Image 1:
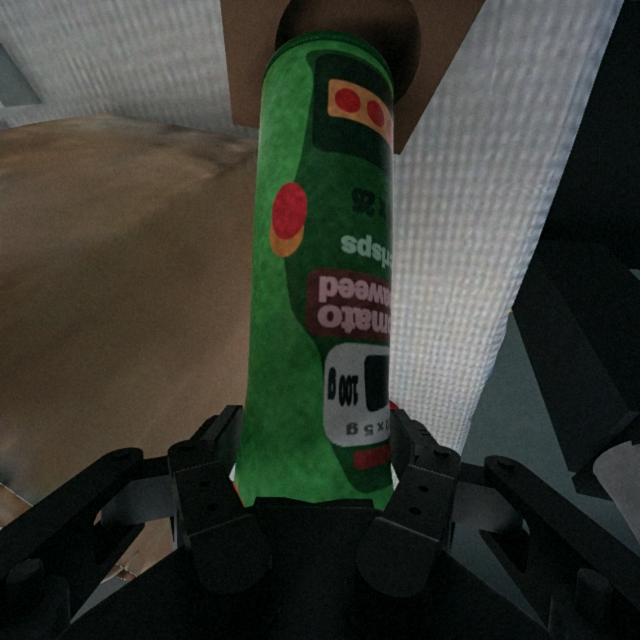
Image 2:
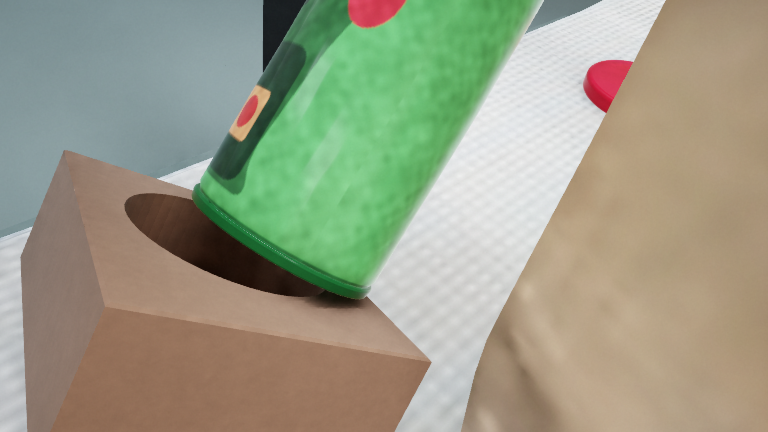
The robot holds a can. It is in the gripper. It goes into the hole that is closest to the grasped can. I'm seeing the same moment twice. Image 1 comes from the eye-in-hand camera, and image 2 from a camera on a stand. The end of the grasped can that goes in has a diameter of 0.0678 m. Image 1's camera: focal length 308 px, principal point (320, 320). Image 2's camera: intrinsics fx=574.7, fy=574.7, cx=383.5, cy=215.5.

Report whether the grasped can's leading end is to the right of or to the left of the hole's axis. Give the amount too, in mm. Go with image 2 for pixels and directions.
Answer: right, 15.0 mm

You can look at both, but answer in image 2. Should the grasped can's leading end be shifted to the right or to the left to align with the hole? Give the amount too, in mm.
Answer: left, 15.0 mm

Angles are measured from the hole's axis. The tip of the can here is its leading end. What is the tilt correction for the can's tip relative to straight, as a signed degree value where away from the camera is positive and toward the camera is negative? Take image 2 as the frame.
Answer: +5°

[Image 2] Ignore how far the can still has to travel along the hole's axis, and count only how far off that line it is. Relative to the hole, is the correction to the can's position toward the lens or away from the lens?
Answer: Toward the lens

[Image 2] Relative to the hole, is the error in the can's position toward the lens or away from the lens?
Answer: Away from the lens

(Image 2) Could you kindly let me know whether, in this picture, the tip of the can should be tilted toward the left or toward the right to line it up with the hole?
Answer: The tip should be tilted toward the right.

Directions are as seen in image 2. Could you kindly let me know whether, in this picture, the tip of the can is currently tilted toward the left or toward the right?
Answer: The tip is tilted toward the left.
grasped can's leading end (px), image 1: (327, 96)
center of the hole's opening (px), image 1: (346, 63)
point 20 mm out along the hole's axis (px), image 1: (345, 95)
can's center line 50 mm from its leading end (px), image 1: (324, 185)
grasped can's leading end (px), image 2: (281, 244)
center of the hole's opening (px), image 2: (231, 241)
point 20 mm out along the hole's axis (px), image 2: (257, 187)
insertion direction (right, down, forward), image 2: [-0.45, 0.88, 0.14]
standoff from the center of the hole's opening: 5.6 mm
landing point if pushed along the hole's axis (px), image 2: (274, 259)
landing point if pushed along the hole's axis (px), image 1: (328, 88)

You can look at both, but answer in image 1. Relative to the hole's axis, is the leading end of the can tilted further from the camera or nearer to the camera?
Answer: nearer

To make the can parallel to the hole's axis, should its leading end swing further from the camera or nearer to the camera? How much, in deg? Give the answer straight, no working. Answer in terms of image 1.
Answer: further, 8 deg

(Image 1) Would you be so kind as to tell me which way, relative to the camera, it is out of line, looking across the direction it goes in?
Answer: Away from the camera

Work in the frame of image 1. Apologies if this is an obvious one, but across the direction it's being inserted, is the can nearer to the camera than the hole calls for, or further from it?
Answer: further
